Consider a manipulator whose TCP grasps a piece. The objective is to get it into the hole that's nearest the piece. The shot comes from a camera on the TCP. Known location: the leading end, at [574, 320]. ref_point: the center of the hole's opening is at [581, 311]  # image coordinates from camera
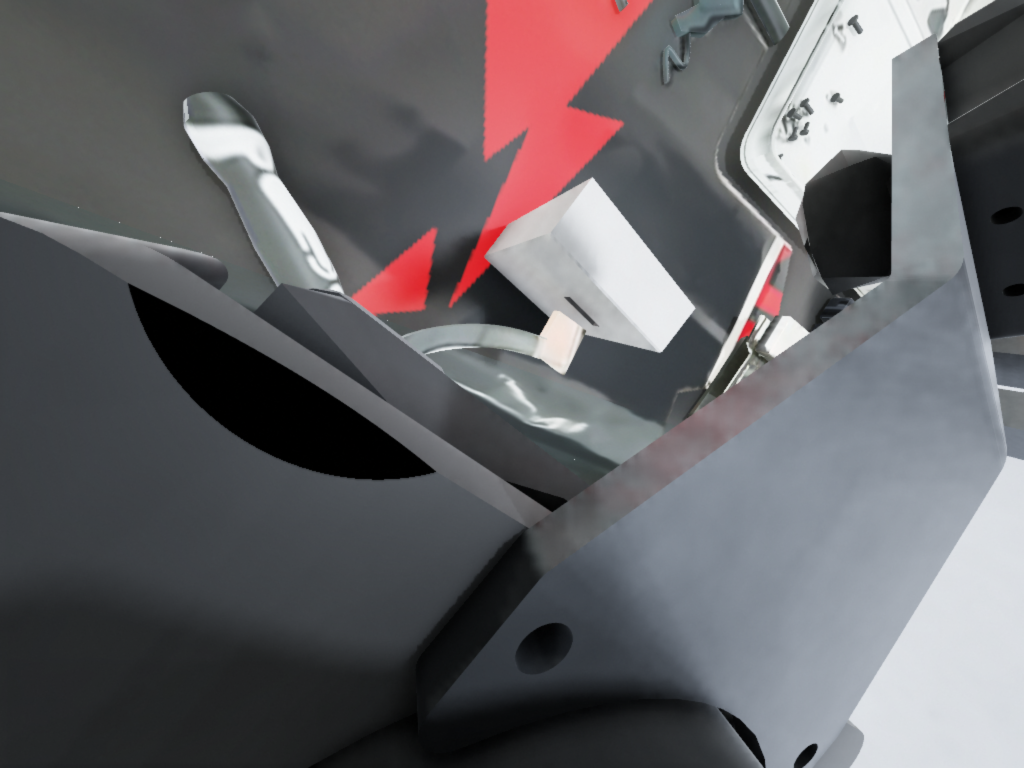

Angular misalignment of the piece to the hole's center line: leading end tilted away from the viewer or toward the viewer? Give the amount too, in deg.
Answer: 0°
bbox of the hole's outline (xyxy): [563, 296, 600, 326]
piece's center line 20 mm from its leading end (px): [541, 362]
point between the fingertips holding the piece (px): [415, 443]
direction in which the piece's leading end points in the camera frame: [0.61, -0.79, -0.01]
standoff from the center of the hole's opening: 5.0 mm
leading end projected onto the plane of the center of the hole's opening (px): [582, 310]
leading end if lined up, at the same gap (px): [573, 322]
